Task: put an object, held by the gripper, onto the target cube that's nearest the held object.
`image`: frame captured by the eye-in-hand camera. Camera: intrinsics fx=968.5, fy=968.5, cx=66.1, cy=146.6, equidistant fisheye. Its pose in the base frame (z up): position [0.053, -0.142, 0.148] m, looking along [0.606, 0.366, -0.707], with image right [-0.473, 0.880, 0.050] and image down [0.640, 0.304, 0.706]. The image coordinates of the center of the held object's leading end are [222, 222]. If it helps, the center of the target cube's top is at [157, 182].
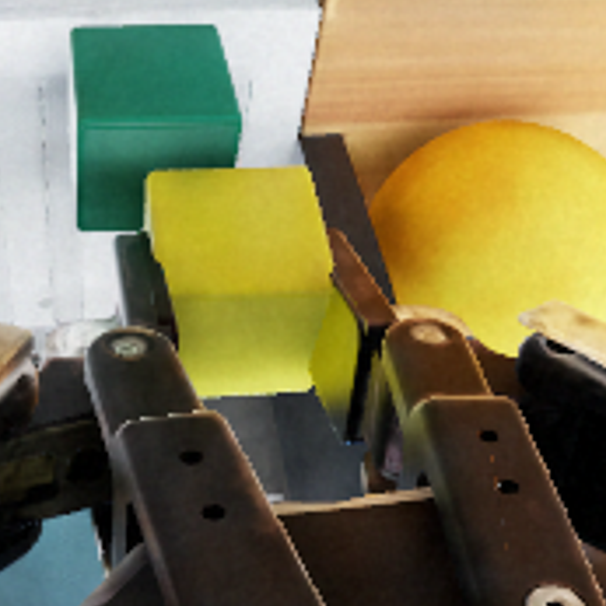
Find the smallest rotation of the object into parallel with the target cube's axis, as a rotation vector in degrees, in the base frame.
[-4, 2, 0]
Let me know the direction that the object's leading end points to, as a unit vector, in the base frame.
[0.03, 0.06, -1.00]
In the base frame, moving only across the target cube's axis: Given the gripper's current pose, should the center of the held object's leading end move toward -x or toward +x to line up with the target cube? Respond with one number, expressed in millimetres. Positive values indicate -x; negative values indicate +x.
-0.1
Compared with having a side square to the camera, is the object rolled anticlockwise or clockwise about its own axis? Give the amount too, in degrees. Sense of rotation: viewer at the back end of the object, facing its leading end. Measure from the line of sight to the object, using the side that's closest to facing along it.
11° clockwise
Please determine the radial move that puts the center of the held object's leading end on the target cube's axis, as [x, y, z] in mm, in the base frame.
[0.1, -13.5, 0.0]
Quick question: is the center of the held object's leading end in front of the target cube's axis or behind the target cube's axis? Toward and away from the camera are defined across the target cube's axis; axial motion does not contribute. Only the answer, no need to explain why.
behind
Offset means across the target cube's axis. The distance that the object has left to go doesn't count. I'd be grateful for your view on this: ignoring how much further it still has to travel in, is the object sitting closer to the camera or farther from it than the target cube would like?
farther
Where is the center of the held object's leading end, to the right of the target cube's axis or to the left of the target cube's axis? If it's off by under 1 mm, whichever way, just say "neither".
right
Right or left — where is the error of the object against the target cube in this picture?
Right
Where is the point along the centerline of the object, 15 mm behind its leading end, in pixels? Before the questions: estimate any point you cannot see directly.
[232, 284]
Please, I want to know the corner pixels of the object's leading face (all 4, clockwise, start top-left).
[146, 166], [309, 161], [288, 271], [142, 277]
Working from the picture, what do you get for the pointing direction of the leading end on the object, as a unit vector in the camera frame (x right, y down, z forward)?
[-0.01, -0.67, 0.75]
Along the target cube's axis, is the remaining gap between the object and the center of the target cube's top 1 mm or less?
no
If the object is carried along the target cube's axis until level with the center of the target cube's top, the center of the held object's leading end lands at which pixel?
[218, 202]
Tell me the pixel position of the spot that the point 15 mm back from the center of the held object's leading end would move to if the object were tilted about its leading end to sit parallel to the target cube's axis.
[235, 287]
